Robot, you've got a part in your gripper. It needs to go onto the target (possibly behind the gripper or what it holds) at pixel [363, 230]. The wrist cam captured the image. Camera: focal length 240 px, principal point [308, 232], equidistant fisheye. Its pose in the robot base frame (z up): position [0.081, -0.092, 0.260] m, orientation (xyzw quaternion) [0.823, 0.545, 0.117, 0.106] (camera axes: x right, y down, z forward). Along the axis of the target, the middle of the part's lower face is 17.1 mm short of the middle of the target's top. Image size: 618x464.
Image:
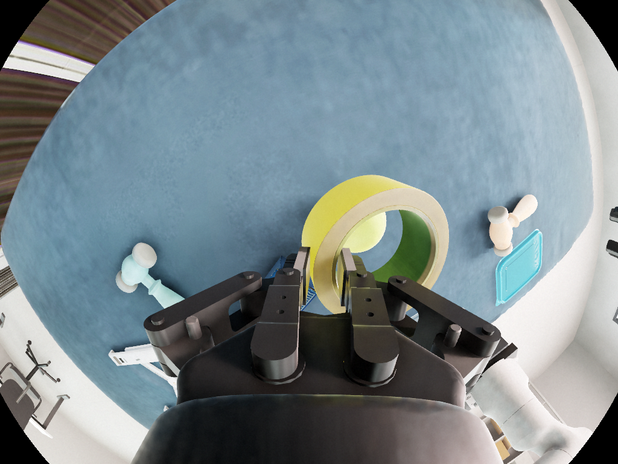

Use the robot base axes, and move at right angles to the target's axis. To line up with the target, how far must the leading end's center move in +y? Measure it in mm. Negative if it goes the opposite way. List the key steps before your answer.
Move right ≈ 5.3 mm, along [0.38, 0.93, 0.00]
Move down in the image ≈ 0.3 mm, along [0.93, -0.38, 0.00]
y: 5.3 × 0.93 + 0.3 × -0.38 = 4.8 mm
Answer: 4.8
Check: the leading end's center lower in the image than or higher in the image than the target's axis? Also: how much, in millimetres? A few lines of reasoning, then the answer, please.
Leading end at [363, 236], target at [363, 230]
Gap along the axis ≈ 17.1 mm
Pushed straight on, it lands at [358, 230]
Its miss has a component of 0.3 px up in the image
Scale that way ≈ 1.06 px/mm
Offset = 0.3 / 1.06 = 0.3 mm
Answer: 0.3 mm higher
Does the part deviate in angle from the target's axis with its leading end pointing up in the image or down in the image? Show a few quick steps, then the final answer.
Leading end at [363, 236]
30 mm back along its center line: [378, 251]
If it were straight, that would be at [375, 249]
The difference has a component of 2.6 px down in the image
At about 1.29 px/mm, that's 2.6 / 1.29 = 2.0 mm
Its tail end leans asin(2.0 / 30) = 4° that way, so its leading end points up in the image
Answer: Up
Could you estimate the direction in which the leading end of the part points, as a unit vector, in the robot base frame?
[-0.10, -0.06, -0.99]
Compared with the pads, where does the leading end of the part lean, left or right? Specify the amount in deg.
13° left
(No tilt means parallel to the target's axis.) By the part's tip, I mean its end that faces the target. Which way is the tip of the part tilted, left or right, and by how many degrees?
Left, 5 degrees
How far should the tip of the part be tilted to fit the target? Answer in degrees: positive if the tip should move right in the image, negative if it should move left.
+5°
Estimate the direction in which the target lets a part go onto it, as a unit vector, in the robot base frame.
[0.00, 0.00, -1.00]
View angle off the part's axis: 32°
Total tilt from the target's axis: 6°
